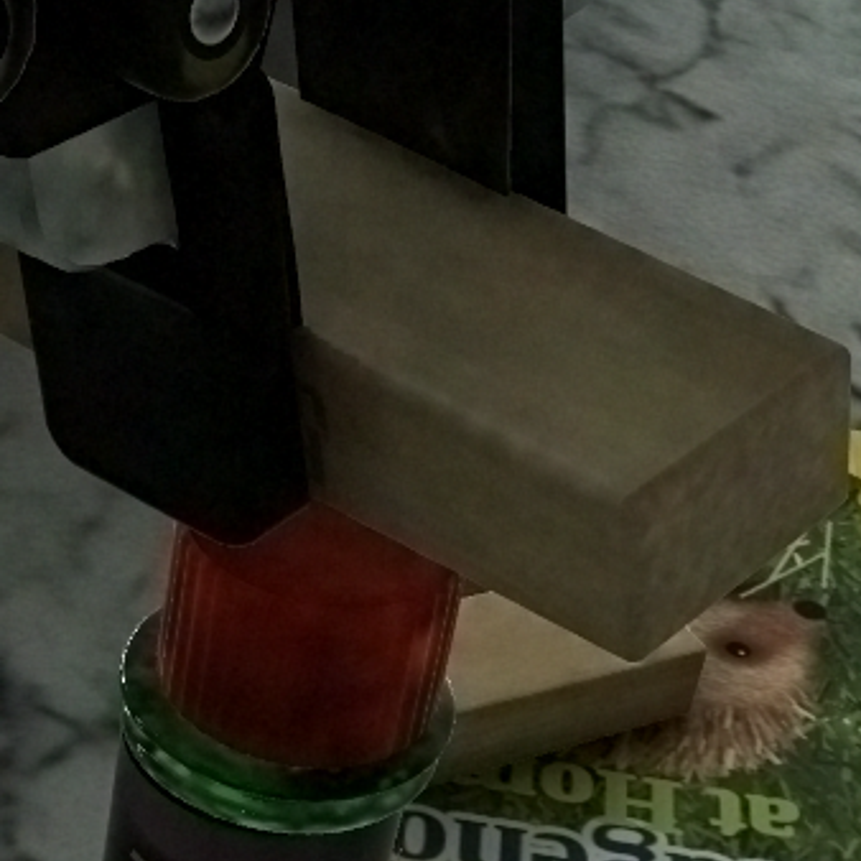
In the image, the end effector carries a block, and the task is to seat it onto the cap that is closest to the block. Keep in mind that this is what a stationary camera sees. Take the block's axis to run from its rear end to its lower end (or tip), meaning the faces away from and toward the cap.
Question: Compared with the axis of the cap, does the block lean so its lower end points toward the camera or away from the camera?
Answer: Away
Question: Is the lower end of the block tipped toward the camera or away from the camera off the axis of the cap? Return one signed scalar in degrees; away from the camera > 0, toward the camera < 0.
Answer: +3
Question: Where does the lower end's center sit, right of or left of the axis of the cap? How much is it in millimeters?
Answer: 0 mm
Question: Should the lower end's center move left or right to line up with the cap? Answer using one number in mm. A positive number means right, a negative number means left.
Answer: 0
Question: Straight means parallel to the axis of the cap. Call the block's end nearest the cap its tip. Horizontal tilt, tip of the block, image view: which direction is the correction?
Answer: Left
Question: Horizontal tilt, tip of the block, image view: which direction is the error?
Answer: Right
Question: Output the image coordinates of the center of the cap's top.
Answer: [326, 517]
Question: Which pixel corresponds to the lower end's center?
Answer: [357, 397]
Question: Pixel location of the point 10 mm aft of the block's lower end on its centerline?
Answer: [349, 288]
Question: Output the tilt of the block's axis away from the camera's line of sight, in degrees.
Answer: 54
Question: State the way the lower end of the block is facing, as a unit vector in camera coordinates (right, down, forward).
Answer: [-0.08, 0.77, 0.64]
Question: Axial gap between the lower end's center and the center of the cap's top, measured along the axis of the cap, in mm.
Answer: 12 mm
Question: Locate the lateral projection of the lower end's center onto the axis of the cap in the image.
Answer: [351, 394]
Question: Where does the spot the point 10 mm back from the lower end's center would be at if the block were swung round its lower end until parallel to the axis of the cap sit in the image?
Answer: [379, 288]
